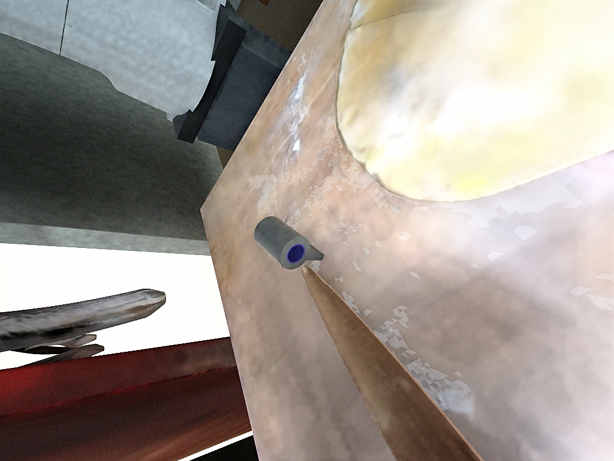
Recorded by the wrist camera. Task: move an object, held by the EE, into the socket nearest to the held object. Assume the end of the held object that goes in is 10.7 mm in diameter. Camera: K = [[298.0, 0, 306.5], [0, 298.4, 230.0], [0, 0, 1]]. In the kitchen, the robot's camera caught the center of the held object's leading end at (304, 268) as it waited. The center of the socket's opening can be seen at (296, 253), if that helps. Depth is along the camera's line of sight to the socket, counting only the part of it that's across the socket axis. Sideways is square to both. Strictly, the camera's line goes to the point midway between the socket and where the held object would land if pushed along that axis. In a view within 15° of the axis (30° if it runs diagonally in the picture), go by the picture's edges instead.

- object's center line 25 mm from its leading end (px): (324, 296)
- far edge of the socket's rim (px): (301, 257)
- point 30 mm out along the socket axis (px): (324, 277)
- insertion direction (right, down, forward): [-0.58, -0.40, 0.71]
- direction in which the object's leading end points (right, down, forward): [-0.45, -0.55, 0.70]
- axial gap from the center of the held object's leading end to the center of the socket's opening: 12.1 mm
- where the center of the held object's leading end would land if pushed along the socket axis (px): (294, 259)
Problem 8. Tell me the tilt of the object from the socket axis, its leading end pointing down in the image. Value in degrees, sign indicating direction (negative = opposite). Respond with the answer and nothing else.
-12
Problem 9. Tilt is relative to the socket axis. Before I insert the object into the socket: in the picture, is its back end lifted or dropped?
Dropped
